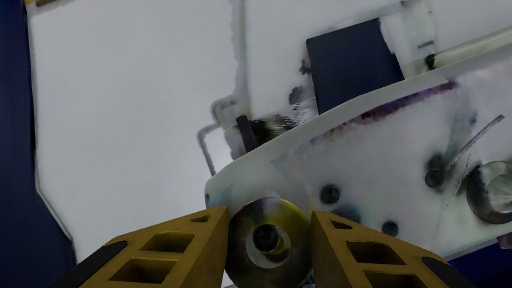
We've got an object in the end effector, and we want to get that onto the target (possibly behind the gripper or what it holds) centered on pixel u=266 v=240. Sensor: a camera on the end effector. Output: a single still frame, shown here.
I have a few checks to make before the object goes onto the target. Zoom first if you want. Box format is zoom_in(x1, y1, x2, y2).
zoom_in(160, 118, 330, 288)
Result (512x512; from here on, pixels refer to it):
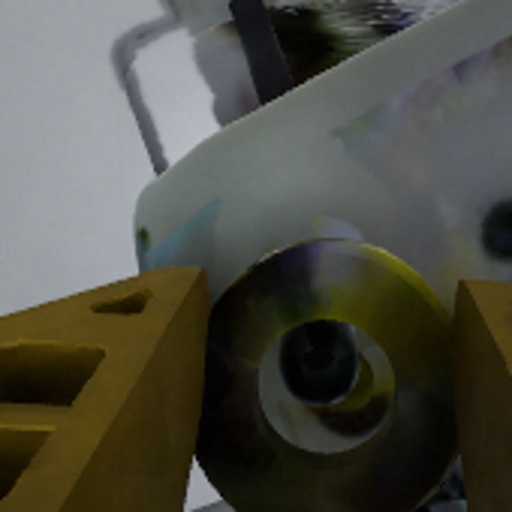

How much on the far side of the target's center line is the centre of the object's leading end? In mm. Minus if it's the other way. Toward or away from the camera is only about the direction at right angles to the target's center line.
-0.2

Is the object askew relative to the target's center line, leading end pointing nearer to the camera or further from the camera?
Further

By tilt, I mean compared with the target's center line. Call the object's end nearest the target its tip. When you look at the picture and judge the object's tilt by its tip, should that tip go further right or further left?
The tip should go further left.

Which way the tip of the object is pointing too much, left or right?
It points too much to the right.

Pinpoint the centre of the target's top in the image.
(320, 367)

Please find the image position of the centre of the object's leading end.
(323, 379)

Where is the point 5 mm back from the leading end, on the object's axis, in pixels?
(322, 392)

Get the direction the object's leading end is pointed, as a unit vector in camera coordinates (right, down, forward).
[0.07, 0.07, 1.00]

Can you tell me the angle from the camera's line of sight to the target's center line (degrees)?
22°

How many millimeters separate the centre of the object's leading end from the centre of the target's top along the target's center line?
4.2 mm

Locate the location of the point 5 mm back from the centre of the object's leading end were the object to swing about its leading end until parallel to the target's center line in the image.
(325, 396)
